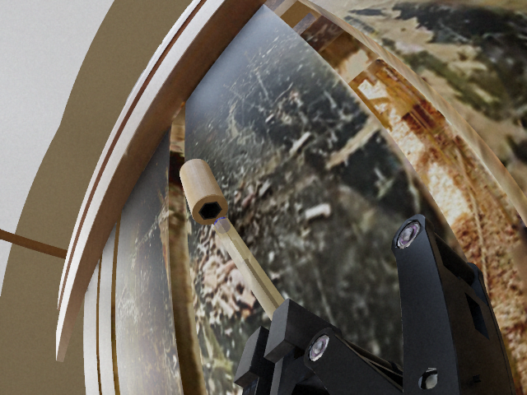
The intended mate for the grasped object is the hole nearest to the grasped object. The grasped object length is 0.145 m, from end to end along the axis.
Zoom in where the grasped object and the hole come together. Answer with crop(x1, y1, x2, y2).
crop(140, 150, 270, 280)
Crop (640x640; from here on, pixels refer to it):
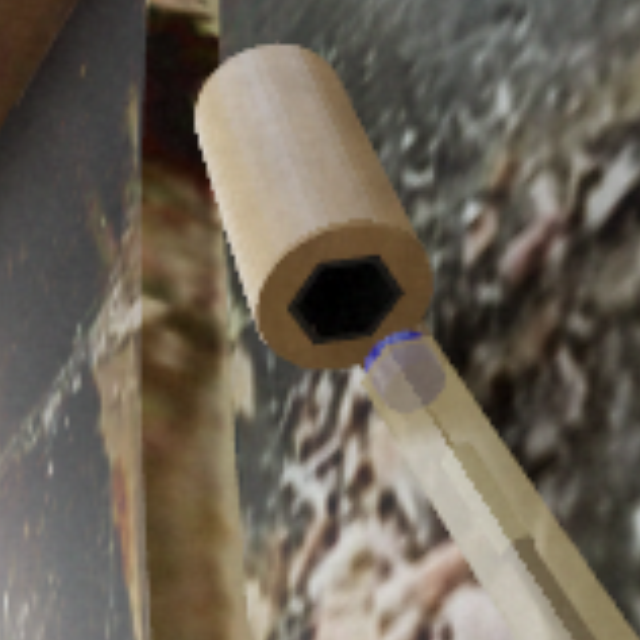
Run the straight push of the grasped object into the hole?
Not yet. Swing the grasped object's rear end 6° left and 3° toward the camera, pivoting on its leading end. Move the grasped object 2.1 mm left and 6.1 mm away from the camera. Then push it straight in.
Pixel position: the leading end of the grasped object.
(395, 356)
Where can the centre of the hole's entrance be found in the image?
(345, 300)
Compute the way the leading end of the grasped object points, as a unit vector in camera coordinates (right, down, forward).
[-0.50, -0.57, 0.66]
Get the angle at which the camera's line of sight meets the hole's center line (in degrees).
42°
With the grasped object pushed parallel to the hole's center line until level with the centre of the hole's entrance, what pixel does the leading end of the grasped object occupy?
(347, 245)
